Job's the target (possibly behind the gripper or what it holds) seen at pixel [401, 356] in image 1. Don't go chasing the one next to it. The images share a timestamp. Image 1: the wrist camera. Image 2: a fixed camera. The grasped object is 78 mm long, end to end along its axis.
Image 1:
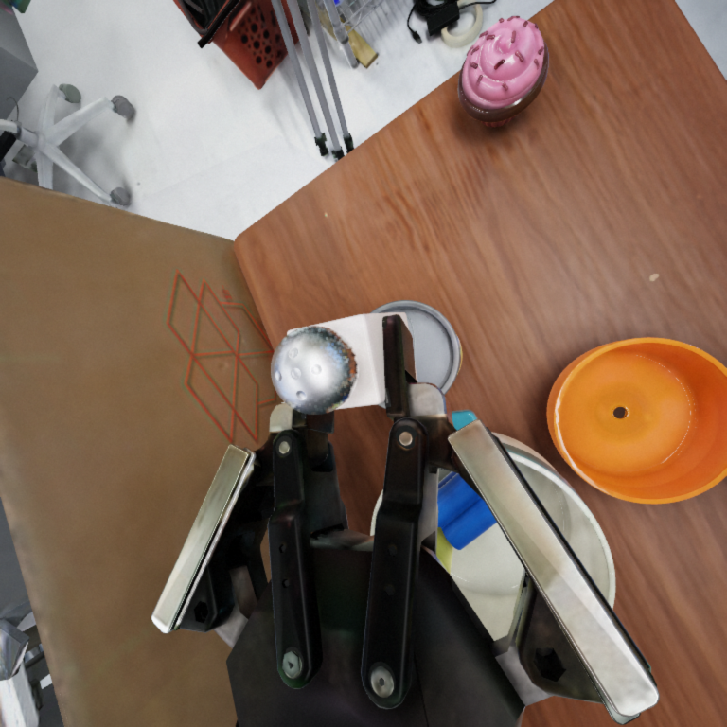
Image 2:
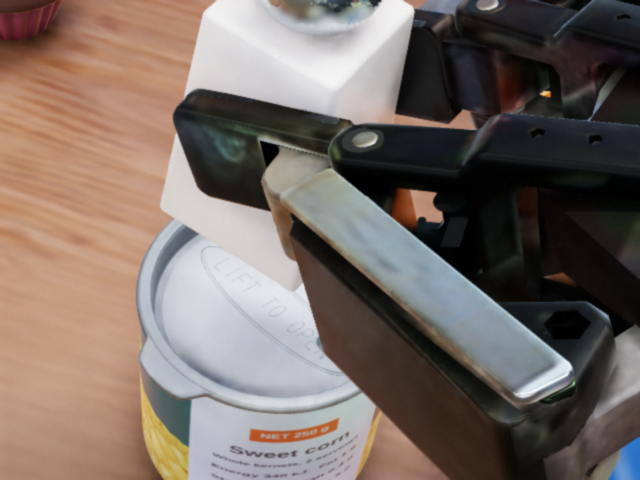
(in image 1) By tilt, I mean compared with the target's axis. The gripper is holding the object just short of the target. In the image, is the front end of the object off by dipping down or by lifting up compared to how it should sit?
up

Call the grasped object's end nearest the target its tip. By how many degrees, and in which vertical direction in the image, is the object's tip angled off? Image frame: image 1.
3° up

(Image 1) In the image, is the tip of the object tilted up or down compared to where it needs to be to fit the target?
up

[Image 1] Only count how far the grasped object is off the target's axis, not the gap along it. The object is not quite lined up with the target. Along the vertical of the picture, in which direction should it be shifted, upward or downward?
Downward

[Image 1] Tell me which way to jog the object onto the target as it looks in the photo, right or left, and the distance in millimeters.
Right, 3.8 millimeters

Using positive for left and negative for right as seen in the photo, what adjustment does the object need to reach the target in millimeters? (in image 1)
-3.8 mm

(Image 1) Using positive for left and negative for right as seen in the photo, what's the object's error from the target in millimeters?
+3.8 mm
